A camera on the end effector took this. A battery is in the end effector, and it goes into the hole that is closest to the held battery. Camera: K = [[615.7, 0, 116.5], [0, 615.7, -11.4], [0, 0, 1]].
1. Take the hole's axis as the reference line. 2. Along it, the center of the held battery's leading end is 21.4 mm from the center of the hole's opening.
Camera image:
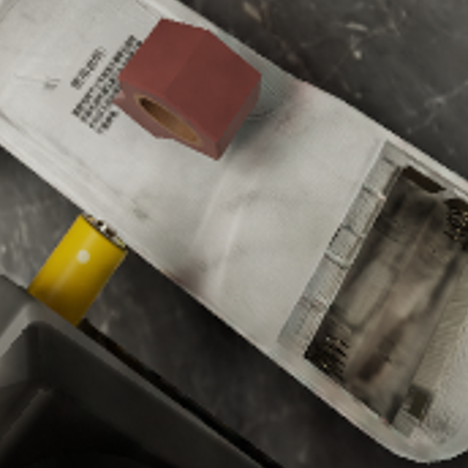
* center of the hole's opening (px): (167, 120)
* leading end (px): (109, 225)
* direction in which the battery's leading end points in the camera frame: [0.60, -0.78, 0.17]
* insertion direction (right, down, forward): [0.59, -0.74, 0.32]
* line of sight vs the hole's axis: 78°
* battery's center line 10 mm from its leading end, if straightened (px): (73, 277)
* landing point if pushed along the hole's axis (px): (179, 123)
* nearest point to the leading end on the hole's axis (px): (99, 218)
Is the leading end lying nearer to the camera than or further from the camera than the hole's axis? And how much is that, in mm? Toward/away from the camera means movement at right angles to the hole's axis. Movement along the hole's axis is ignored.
Hard to tell from this view: probably between 11 mm nearer and 0 mm. I'd look again from closer, or from another side.
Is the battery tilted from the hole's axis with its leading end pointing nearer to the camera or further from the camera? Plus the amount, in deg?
nearer, 9°
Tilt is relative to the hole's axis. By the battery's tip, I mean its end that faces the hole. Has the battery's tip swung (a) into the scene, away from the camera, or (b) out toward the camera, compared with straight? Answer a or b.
b
